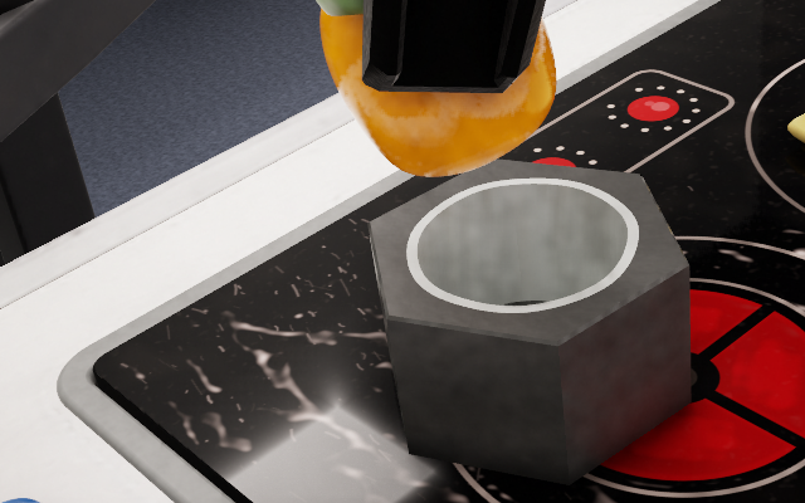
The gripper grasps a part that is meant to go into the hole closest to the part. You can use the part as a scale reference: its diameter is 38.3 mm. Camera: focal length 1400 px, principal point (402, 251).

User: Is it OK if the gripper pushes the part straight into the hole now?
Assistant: Not yet. Tilt the part's tail end 15.9° to the right, pivoting on its leading end. Shift the part 6 mm to the right and 10 mm nearer to the camera. Then guide it straight in.

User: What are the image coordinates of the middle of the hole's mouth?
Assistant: (520, 240)

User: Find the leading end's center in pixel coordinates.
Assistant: (476, 132)

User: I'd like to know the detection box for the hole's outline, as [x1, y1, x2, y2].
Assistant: [417, 183, 627, 305]

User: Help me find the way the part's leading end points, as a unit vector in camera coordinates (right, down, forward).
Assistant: [0.39, 0.77, 0.51]

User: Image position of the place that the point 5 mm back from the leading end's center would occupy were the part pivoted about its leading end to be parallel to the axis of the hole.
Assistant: (473, 109)

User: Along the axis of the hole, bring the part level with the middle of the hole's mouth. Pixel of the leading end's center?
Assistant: (485, 215)

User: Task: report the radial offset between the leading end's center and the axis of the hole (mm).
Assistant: 11
